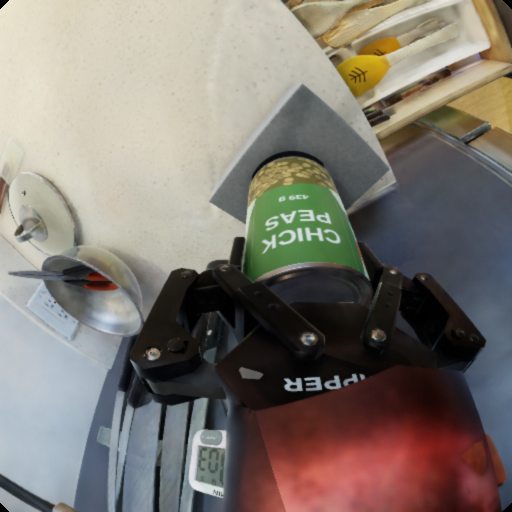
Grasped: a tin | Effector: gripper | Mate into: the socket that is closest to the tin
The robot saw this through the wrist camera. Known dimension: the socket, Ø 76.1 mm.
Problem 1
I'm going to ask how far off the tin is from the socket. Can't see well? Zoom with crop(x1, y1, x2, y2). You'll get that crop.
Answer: crop(160, 110, 380, 330)
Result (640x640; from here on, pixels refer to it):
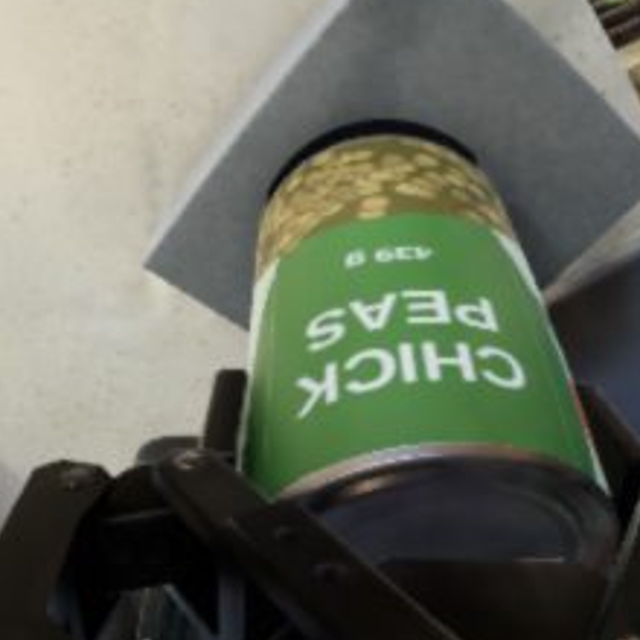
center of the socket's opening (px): [383, 237]
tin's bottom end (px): [384, 247]
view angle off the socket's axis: 26 deg
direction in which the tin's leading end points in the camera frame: [0.02, -0.74, 0.67]
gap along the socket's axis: 7.3 mm
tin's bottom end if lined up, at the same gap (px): [385, 247]
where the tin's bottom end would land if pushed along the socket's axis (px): [382, 236]
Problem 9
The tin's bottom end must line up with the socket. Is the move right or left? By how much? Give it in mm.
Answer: 0.4 mm right
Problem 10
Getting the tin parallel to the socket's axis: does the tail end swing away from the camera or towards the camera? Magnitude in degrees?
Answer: 7 deg towards
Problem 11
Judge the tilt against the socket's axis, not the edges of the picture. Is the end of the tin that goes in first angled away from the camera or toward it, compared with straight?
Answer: toward
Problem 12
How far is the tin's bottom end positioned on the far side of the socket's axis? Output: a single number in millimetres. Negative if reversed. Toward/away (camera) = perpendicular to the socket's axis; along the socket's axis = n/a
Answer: -0.3
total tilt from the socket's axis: 7 deg
